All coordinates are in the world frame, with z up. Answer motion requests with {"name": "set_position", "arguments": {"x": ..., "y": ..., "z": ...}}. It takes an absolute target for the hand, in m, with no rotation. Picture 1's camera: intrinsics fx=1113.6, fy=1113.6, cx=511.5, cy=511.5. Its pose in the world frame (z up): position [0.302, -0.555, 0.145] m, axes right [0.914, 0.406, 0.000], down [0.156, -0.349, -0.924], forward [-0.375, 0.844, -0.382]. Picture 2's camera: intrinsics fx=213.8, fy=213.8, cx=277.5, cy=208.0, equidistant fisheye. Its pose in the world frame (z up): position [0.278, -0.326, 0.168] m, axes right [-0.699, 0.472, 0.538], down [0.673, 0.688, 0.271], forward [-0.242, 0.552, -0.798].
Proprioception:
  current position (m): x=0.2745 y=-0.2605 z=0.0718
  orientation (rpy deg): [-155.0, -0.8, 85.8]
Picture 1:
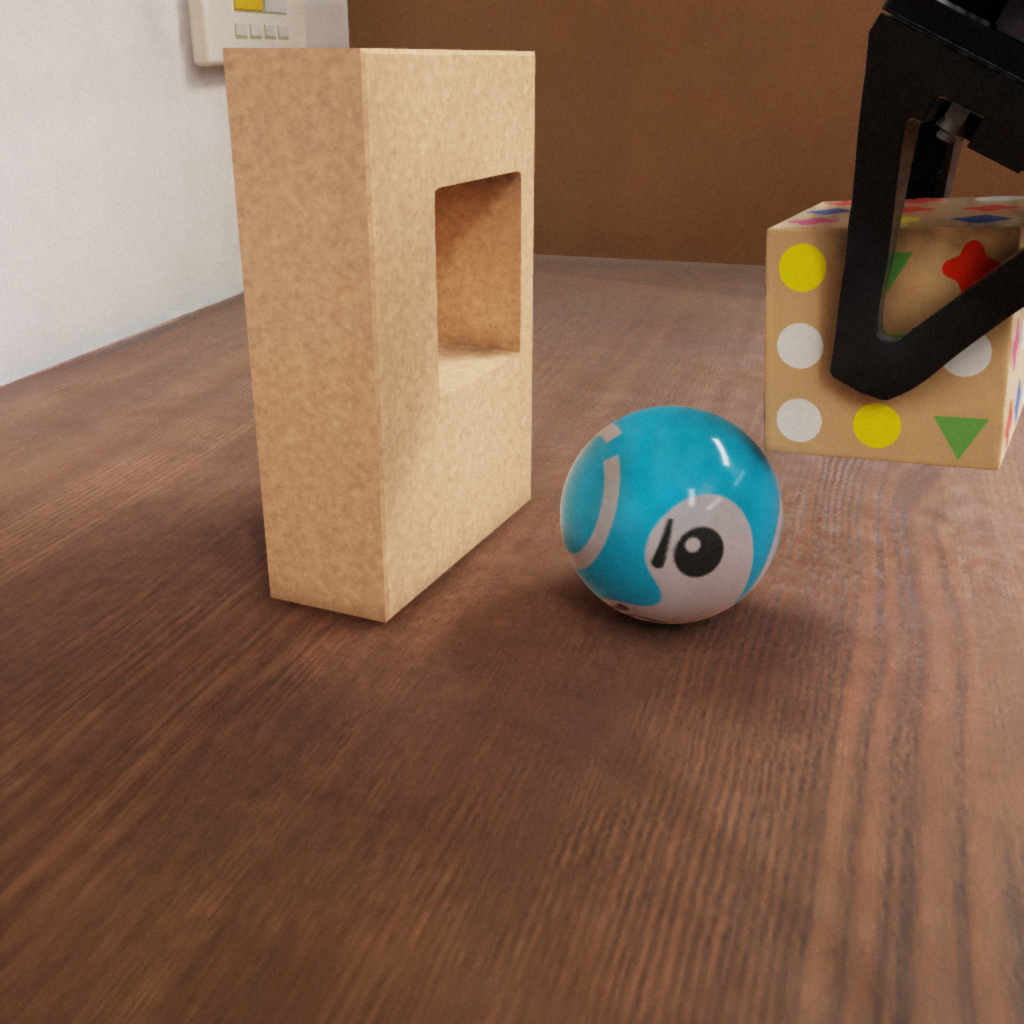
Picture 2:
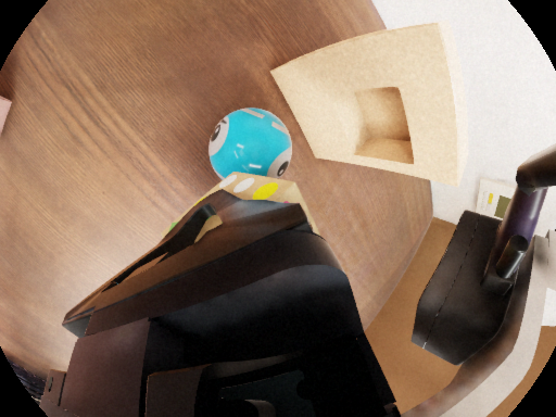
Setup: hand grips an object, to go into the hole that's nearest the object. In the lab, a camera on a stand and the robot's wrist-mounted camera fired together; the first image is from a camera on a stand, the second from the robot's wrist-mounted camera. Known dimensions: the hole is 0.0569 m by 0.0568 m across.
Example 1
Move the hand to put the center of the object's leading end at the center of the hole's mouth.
{"name": "set_position", "arguments": {"x": 0.1852, "y": -0.2635, "z": 0.0762}}
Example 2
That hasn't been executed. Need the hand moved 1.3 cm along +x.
{"name": "set_position", "arguments": {"x": 0.2875, "y": -0.2605, "z": 0.0718}}
